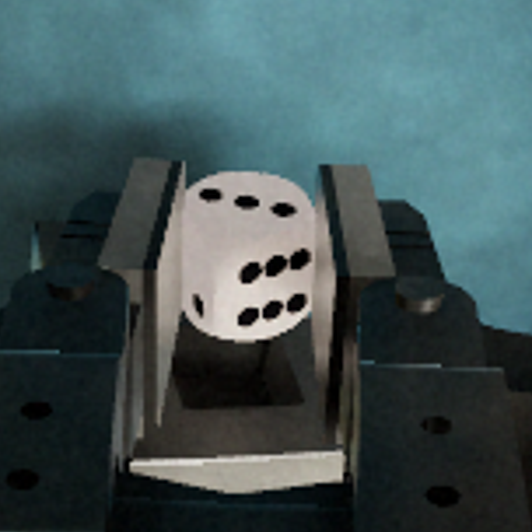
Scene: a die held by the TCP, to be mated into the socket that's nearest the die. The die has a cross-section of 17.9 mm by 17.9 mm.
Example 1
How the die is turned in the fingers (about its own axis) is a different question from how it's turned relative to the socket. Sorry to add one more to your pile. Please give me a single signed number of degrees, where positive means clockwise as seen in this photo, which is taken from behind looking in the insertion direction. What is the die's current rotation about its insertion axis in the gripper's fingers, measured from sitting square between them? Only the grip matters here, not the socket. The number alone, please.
-28

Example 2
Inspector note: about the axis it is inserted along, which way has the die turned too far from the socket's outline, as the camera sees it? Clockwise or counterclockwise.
counterclockwise

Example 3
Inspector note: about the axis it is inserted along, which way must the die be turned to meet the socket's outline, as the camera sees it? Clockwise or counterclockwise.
clockwise

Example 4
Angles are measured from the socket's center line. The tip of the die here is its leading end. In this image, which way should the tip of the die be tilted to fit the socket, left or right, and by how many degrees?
Left, 8 degrees

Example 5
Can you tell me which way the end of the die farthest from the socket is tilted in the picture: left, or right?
Left

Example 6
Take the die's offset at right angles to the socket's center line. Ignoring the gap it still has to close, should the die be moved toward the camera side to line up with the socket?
Yes

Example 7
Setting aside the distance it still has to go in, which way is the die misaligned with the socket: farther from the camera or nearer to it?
Farther
